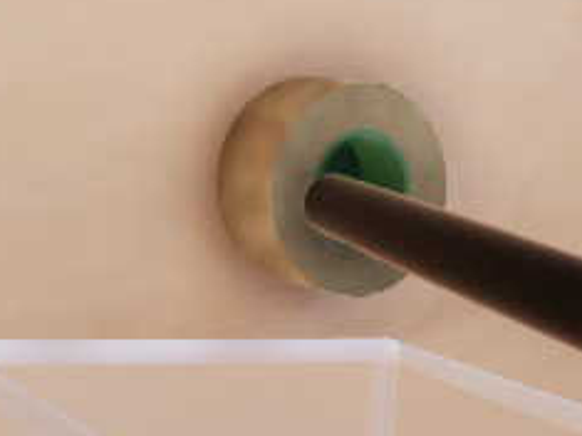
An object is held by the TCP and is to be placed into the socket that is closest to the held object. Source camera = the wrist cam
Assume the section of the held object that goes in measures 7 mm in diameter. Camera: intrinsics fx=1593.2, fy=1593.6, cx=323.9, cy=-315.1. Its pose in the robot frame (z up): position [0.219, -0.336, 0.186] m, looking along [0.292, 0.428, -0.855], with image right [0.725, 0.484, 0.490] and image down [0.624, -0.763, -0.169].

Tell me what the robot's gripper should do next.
Swing the object's tail end 5° up in the image, pivoting on its leading end. Move the object 2.2 mm up in the image and 6.0 mm away from the camera. Then push it straight in.
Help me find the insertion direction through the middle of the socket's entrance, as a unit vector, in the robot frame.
[0.00, 0.00, -1.00]
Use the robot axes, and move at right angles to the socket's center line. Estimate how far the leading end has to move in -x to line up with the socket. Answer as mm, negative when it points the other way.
-4.8
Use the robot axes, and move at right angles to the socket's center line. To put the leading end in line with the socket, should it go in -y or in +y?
+y
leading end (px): [322, 199]
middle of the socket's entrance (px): [361, 188]
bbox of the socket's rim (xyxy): [317, 135, 404, 241]
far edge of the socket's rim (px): [404, 197]
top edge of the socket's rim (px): [371, 136]
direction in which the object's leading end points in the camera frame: [-0.47, 0.09, 0.88]
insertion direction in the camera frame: [-0.49, 0.17, 0.86]
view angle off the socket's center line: 31°
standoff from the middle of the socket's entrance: 1.7 mm
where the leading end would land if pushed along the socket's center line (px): [315, 198]
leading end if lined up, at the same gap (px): [369, 189]
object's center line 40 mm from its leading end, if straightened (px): [526, 244]
